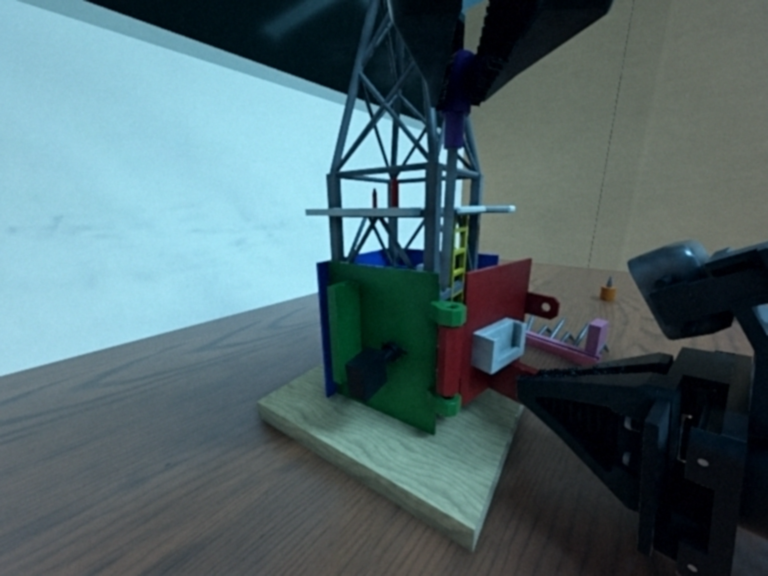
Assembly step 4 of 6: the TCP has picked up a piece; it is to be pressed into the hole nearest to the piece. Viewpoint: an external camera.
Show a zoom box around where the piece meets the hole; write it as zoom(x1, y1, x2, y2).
zoom(400, 230, 500, 330)
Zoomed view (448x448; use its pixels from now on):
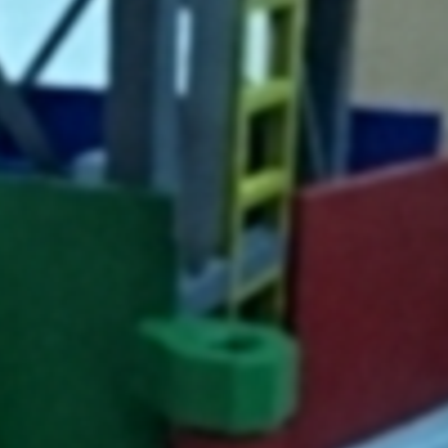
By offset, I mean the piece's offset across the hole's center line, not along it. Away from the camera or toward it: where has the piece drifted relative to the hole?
Away from it
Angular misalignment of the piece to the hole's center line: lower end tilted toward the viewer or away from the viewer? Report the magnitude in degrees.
0°
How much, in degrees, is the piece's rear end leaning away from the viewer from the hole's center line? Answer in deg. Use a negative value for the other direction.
0
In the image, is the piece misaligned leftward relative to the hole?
Yes
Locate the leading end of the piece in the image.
(194, 277)
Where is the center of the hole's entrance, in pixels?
(229, 340)
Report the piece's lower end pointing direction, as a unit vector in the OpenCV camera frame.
[-0.01, 0.96, 0.27]
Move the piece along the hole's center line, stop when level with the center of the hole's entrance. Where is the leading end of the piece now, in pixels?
(192, 331)
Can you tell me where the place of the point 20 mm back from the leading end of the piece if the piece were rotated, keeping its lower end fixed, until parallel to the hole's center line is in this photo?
(200, 131)
